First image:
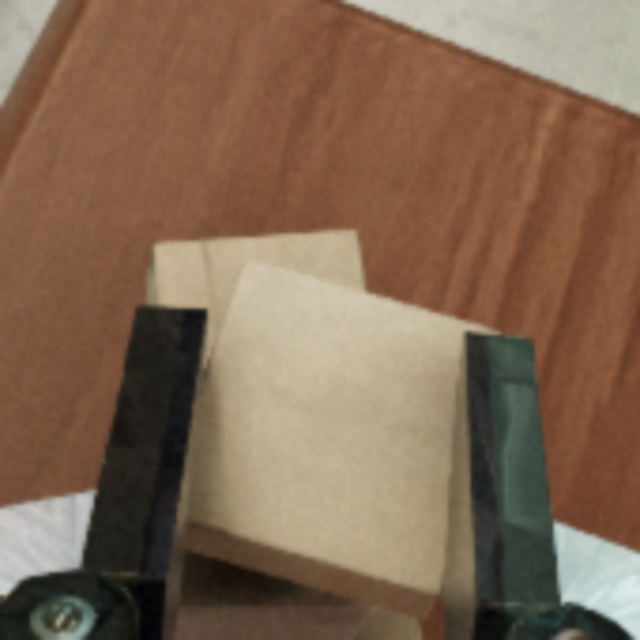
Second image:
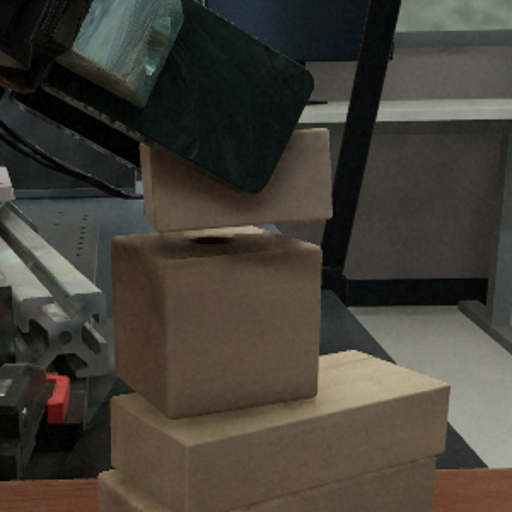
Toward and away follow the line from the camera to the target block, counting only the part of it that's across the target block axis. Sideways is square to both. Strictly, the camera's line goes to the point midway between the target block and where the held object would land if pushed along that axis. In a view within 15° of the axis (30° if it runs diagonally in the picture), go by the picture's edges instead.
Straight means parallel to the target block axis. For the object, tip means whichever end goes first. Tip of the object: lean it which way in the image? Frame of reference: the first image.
Left
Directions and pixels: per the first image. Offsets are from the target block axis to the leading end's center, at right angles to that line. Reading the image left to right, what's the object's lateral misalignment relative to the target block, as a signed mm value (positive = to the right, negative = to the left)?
+7.4 mm
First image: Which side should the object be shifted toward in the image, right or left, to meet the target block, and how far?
Left, 7.4 mm
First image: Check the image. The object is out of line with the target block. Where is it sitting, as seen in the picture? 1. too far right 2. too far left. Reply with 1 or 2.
1
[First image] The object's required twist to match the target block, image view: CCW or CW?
CCW
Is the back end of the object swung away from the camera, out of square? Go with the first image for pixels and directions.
No
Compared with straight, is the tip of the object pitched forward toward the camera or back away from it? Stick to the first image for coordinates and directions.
The tip is pitched back away from the camera.
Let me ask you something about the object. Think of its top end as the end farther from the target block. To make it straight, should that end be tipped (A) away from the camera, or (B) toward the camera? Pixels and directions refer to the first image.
A
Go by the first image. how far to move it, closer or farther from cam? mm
closer, 3.4 mm
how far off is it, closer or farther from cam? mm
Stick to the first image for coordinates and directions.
farther, 3.4 mm
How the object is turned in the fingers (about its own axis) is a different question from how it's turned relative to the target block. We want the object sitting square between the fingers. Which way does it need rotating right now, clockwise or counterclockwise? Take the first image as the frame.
It needs rotating counterclockwise, by 12°.
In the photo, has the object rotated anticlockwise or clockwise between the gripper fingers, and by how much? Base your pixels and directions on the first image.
It has rotated 12° clockwise between the fingers.
